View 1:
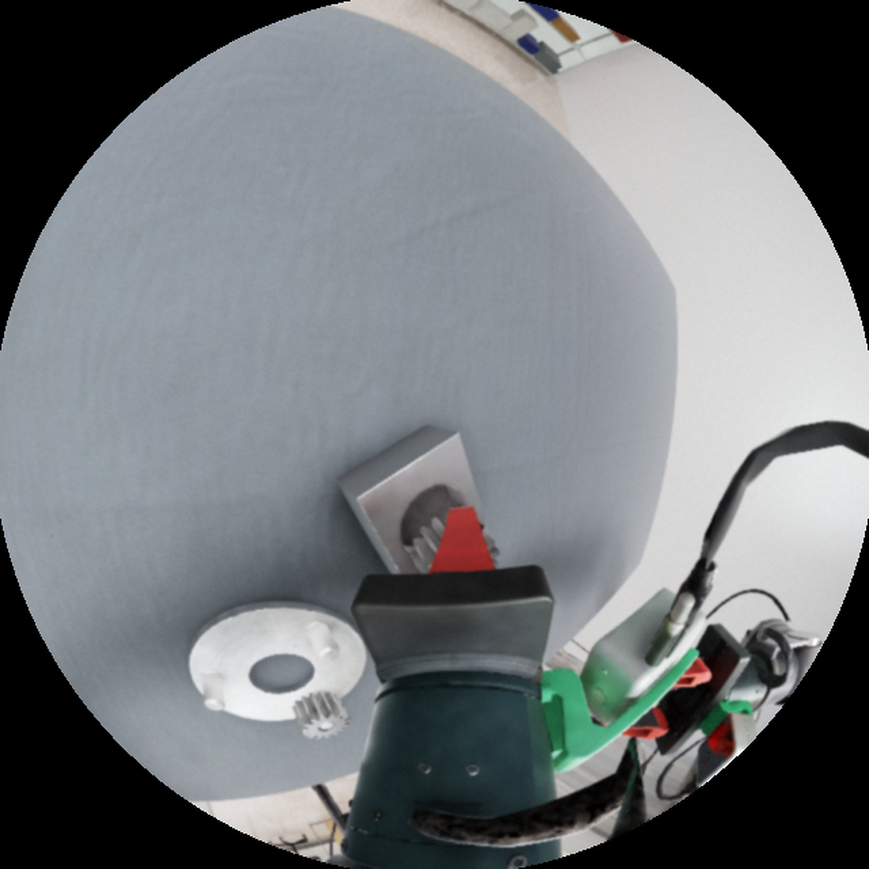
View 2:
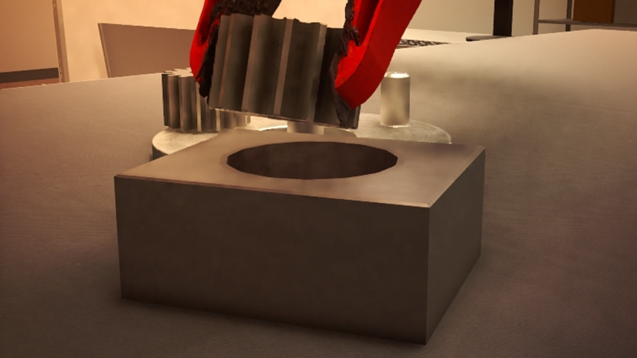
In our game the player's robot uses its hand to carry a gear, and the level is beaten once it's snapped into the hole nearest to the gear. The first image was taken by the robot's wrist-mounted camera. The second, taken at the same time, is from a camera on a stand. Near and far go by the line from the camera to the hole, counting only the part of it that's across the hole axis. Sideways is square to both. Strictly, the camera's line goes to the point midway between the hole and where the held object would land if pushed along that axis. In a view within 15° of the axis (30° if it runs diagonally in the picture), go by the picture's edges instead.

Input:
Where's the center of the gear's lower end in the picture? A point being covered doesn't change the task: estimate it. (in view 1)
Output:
(445, 544)
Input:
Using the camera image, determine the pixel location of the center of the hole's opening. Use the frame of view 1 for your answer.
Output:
(435, 522)
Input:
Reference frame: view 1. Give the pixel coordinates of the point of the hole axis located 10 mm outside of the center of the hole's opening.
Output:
(445, 528)
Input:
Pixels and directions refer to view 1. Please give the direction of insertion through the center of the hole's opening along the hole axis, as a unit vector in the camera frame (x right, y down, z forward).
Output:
[-0.58, -0.16, 0.80]
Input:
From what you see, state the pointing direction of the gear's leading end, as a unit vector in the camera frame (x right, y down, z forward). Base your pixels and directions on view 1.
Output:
[-0.36, -0.22, 0.91]
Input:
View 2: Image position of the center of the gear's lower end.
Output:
(282, 118)
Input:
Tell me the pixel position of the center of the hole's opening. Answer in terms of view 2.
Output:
(312, 158)
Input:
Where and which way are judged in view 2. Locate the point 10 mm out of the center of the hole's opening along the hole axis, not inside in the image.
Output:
(311, 122)
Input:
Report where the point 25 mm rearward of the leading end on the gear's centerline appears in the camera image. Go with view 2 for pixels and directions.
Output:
(295, 30)
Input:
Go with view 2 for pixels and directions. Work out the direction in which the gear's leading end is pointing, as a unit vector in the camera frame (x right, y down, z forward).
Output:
[-0.14, 0.99, 0.04]
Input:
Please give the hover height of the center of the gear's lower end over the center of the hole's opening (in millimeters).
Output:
9.8 mm
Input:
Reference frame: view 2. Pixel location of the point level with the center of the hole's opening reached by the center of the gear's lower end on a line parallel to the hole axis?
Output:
(283, 153)
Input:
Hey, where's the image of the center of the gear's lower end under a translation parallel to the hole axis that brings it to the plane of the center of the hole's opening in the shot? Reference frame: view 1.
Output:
(435, 537)
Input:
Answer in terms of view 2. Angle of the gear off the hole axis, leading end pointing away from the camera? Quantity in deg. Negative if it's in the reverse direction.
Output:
-12
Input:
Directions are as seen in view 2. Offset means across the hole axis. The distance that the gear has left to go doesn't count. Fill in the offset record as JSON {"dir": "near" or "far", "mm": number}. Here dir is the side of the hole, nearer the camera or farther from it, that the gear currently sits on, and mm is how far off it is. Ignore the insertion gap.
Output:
{"dir": "far", "mm": 7.4}
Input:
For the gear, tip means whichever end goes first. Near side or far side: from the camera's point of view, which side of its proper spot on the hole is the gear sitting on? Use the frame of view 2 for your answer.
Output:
Far side
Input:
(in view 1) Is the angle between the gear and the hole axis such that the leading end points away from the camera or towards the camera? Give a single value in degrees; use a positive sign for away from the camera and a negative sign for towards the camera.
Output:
9
